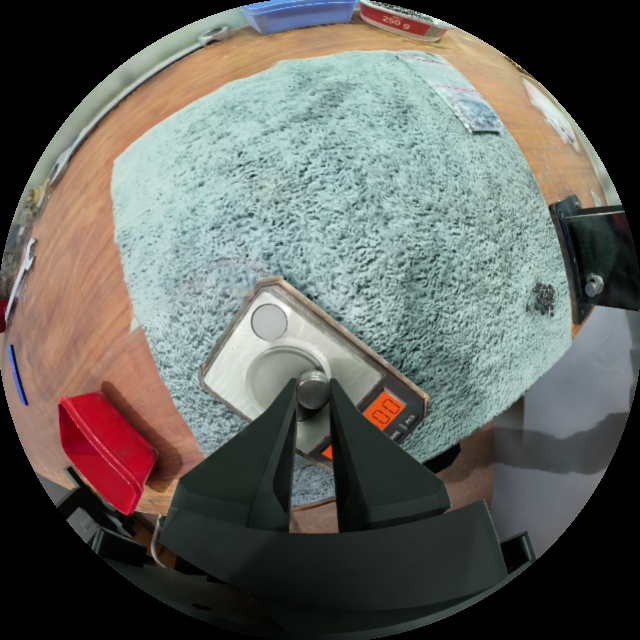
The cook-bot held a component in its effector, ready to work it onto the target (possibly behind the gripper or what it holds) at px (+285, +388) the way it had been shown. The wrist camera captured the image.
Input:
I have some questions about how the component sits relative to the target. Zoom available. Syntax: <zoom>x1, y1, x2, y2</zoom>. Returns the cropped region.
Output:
<zoom>210, 270, 420, 480</zoom>
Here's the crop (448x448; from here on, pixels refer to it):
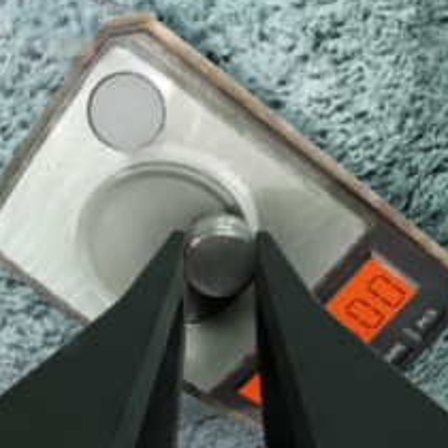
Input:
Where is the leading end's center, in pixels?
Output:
(221, 244)
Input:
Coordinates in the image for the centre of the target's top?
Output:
(161, 251)
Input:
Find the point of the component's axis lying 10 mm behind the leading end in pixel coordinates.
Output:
(220, 264)
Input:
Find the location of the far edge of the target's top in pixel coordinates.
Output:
(150, 325)
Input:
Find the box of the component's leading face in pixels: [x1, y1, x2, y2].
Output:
[186, 213, 256, 274]
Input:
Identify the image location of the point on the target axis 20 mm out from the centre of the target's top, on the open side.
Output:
(149, 289)
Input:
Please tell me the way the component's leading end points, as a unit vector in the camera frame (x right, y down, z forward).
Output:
[-0.01, -0.17, 0.99]
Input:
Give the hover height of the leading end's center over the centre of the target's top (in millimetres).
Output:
4
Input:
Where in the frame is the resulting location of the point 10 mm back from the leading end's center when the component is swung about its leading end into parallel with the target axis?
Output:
(220, 262)
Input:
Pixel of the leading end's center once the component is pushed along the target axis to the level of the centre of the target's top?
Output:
(221, 239)
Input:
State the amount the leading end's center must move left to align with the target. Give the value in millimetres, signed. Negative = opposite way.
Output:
14
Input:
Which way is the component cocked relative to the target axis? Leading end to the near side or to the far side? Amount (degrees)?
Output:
3.0° to the near side
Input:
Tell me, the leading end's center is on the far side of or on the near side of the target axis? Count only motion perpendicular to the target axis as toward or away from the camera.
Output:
near side
